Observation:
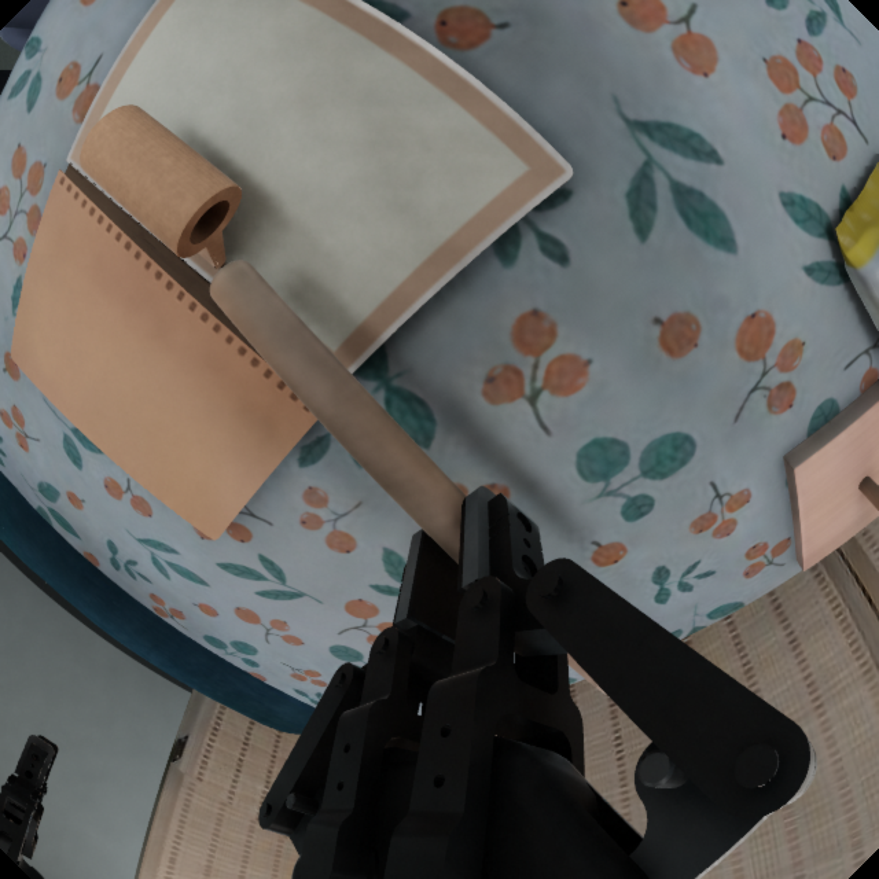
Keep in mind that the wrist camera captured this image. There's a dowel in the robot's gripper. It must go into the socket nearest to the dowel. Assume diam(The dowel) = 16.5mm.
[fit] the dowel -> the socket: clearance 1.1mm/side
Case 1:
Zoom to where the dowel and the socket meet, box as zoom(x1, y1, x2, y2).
zoom(120, 80, 460, 420)
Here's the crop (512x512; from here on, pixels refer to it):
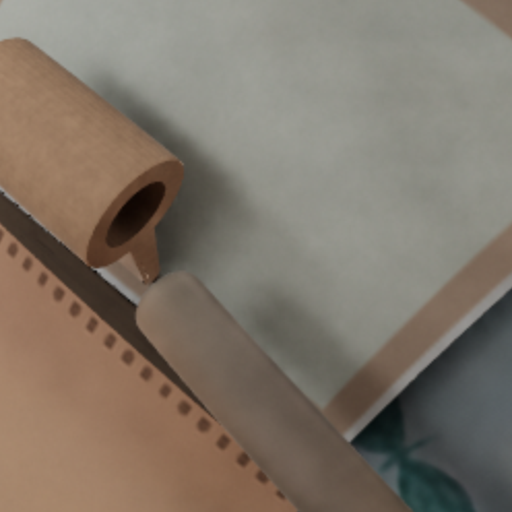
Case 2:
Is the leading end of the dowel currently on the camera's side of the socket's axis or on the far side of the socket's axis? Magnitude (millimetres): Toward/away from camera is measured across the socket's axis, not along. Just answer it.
camera's side, 4.5 mm
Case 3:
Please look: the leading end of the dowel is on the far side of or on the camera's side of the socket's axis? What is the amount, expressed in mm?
camera's side, 4.5 mm
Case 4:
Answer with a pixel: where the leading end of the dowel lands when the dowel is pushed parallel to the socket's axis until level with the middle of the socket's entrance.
[102, 242]
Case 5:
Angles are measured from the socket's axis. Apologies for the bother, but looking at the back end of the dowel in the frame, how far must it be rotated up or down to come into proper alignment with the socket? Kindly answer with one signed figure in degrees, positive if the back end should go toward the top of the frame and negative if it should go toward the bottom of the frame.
+6°
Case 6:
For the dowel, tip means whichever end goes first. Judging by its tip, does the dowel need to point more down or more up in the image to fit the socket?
down
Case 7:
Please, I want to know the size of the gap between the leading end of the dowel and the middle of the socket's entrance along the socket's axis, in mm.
18.6 mm
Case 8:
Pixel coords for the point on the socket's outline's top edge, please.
[164, 183]
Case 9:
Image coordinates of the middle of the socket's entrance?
[135, 214]
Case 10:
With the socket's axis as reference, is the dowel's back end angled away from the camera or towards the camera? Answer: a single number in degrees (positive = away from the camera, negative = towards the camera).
-15
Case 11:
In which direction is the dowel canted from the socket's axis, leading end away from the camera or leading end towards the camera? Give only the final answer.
away
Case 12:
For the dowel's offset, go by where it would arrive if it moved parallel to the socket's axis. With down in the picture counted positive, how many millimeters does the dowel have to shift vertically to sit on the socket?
-9.5 mm
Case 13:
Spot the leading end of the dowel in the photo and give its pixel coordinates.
[158, 291]
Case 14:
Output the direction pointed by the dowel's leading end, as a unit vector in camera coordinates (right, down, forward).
[-0.68, -0.73, -0.10]
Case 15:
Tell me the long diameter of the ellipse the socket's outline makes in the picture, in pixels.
84 px
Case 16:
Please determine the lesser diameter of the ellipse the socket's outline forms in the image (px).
29 px
